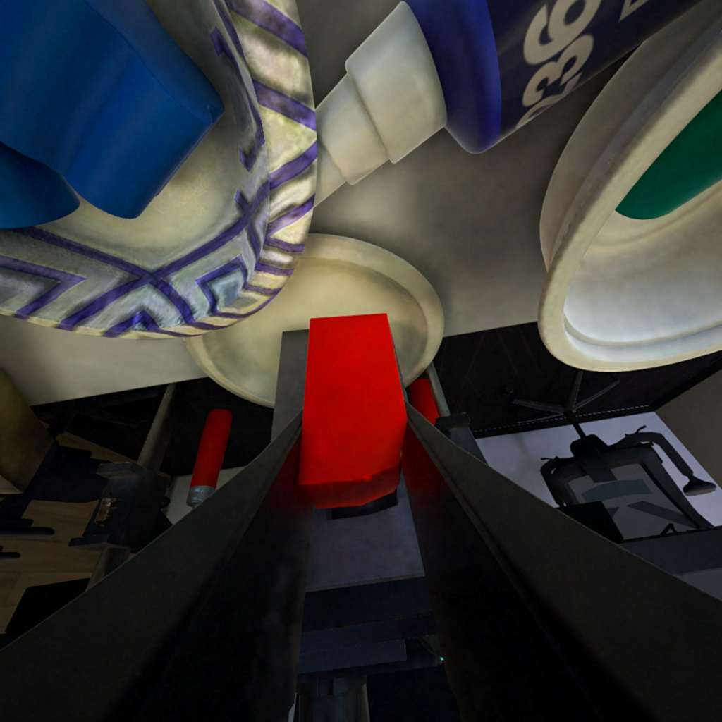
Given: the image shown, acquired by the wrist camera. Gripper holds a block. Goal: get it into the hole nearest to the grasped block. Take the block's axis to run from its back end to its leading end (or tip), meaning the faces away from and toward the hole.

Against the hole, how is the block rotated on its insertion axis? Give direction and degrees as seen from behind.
Clockwise 2°

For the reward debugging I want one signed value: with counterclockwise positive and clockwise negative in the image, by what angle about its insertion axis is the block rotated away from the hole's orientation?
-2°

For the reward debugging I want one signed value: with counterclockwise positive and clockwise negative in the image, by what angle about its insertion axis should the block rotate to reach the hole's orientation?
2°

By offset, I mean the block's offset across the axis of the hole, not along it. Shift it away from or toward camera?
Away

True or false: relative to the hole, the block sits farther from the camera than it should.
False
